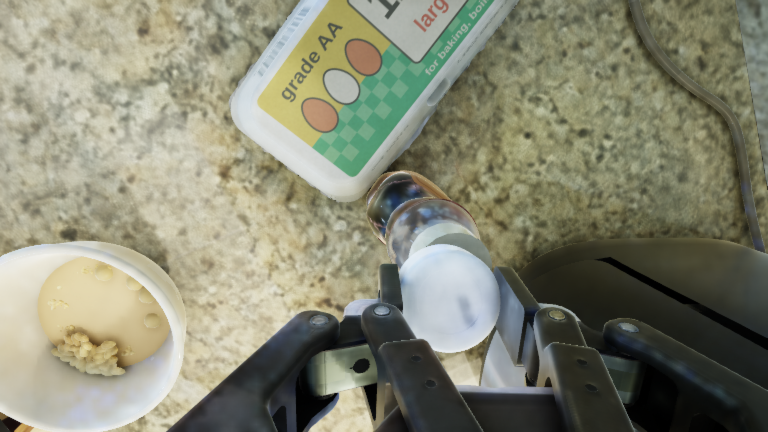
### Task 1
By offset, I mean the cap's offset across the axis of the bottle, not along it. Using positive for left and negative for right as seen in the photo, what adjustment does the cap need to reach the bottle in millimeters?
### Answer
-7.9 mm
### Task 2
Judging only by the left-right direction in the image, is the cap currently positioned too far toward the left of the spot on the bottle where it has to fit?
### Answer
Yes
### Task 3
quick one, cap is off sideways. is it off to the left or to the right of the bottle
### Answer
to the left
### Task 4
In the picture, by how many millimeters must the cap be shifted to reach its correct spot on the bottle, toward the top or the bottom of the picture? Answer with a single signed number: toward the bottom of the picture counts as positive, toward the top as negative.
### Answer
-5.2 mm
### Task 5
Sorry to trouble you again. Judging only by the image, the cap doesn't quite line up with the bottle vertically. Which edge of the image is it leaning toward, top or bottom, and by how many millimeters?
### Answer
Bottom, 5.2 mm
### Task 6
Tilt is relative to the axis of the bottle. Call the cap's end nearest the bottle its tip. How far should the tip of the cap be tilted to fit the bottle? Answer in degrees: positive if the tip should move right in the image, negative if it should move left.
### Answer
-7°
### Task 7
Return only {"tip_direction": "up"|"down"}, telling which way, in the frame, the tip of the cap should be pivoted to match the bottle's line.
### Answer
{"tip_direction": "up"}
